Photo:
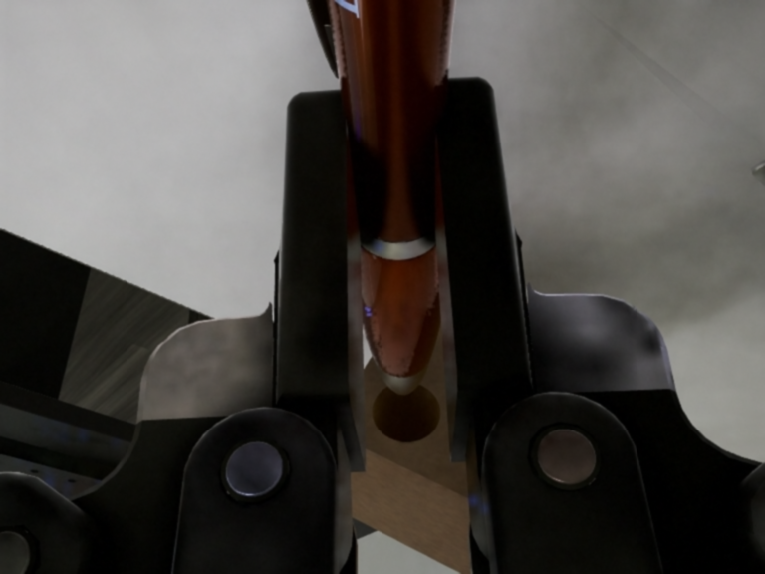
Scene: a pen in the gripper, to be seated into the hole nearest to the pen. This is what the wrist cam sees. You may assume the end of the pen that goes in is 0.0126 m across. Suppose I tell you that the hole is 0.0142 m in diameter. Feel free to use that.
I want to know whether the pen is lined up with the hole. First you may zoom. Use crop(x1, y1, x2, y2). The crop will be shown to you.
crop(230, 160, 570, 500)
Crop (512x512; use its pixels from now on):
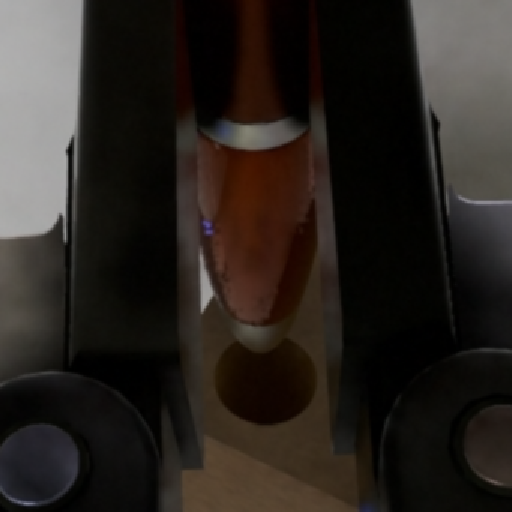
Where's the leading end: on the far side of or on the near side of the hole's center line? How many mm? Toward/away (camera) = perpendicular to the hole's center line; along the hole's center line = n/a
3.9 mm to the near side
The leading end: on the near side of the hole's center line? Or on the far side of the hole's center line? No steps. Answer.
Near side
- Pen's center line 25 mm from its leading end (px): (257, 245)
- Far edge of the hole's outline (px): (266, 333)
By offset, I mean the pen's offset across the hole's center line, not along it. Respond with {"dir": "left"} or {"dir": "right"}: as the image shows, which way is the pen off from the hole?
{"dir": "left"}
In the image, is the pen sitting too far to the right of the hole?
No
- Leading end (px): (260, 339)
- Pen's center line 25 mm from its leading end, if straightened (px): (262, 221)
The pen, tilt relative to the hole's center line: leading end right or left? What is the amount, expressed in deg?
1° right
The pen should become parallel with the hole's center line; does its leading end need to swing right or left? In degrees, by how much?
1° left
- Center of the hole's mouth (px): (265, 378)
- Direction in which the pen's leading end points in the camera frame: [0.04, 0.51, 0.86]
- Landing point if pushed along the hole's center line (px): (260, 403)
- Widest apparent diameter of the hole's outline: 103 px
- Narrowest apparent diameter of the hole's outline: 91 px
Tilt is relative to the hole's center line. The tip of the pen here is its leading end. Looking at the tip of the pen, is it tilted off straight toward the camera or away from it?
Away
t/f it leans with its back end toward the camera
true
